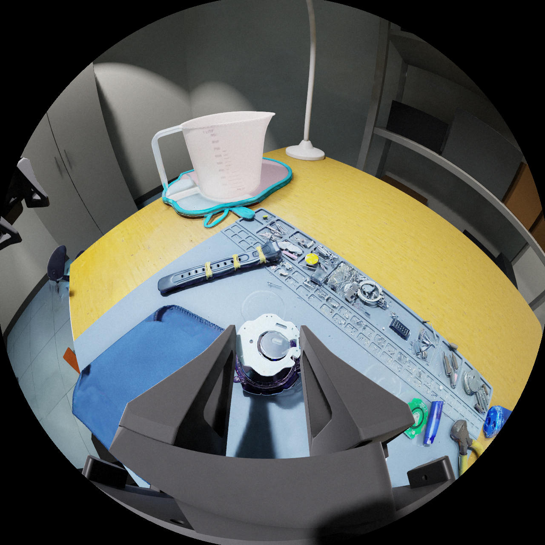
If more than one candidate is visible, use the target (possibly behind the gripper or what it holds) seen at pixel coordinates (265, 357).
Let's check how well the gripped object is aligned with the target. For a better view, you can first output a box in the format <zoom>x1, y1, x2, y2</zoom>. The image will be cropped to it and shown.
<zoom>210, 280, 320, 390</zoom>
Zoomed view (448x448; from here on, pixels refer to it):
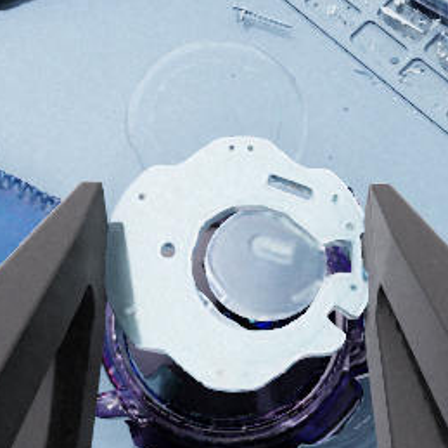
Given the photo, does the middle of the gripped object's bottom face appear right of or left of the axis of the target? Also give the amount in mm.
2.3 mm right
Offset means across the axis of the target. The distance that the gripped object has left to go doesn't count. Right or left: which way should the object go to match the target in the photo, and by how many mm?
Left, 2.3 mm
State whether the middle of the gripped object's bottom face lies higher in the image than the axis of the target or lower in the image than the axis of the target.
Higher
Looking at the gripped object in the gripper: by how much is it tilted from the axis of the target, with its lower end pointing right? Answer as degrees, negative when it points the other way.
1
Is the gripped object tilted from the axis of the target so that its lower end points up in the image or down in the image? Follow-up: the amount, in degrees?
2 deg down
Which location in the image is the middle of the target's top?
(226, 317)
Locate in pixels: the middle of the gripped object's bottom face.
(237, 263)
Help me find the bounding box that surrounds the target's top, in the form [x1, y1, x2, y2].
[124, 222, 329, 417]
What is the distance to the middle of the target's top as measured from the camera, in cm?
14.9 cm
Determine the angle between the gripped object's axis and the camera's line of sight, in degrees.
17
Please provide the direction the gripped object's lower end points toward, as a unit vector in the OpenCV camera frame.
[0.02, 0.62, 0.78]
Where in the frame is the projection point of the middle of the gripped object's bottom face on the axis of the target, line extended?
(221, 276)
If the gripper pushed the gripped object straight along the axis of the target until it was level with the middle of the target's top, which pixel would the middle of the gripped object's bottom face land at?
(238, 306)
